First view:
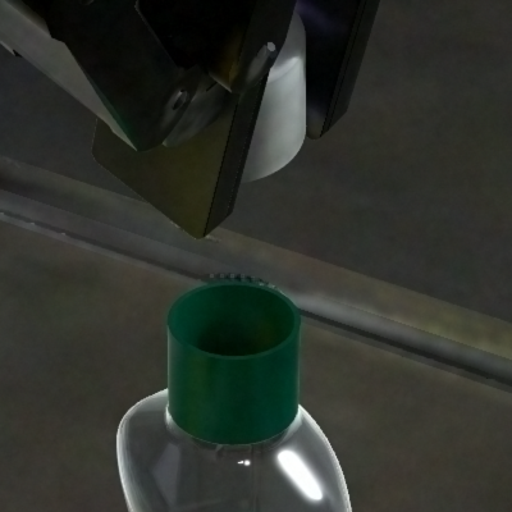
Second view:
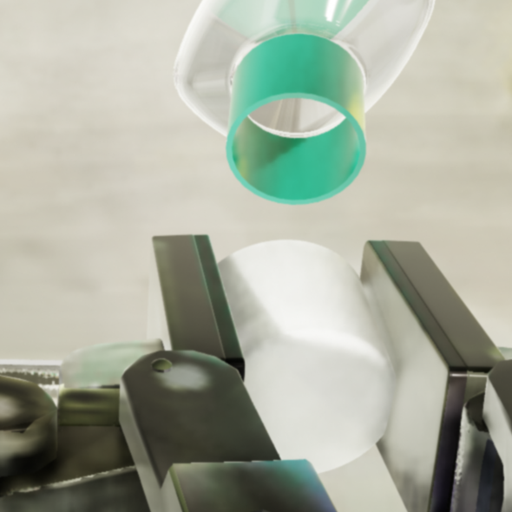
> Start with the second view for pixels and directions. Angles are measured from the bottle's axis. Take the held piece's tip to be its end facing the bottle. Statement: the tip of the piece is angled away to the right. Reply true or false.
false
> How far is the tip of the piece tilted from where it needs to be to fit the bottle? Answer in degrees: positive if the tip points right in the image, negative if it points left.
-11°
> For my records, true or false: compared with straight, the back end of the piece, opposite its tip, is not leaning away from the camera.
True
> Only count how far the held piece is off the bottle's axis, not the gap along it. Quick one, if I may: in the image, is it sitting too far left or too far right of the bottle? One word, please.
left
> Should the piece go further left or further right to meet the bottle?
right
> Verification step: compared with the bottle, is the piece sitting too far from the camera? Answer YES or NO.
YES
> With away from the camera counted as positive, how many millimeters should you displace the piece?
-2.6 mm
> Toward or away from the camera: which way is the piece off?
Away from the camera
